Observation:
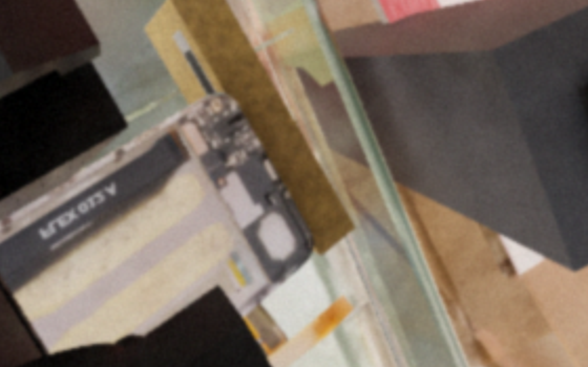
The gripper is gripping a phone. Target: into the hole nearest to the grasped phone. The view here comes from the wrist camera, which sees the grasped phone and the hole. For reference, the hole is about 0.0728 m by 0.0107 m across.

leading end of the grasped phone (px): (271, 168)
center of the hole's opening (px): (230, 126)
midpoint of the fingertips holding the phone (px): (102, 292)
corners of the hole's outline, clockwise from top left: (183, 53), (190, 49), (278, 200), (267, 197)
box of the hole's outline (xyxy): [183, 49, 278, 200]
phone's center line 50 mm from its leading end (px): (154, 255)
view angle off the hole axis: 72°
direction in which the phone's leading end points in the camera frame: [0.79, -0.49, 0.37]
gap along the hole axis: 5.1 mm
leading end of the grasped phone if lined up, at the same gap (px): (221, 132)
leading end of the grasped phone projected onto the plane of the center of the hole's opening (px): (282, 160)

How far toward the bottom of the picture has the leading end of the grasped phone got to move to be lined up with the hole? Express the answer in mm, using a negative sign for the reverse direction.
-22.0

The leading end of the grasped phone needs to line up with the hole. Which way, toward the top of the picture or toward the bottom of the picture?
up

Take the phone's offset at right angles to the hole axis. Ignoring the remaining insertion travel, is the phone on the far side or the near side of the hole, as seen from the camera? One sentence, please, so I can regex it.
It is on the near side.

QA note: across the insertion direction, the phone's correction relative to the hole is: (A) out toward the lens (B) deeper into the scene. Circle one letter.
B

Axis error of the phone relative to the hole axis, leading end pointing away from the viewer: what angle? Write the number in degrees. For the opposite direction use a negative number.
5

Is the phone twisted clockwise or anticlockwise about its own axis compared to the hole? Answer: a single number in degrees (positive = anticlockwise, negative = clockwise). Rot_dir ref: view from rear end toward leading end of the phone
0
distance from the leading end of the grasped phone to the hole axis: 35.0 mm
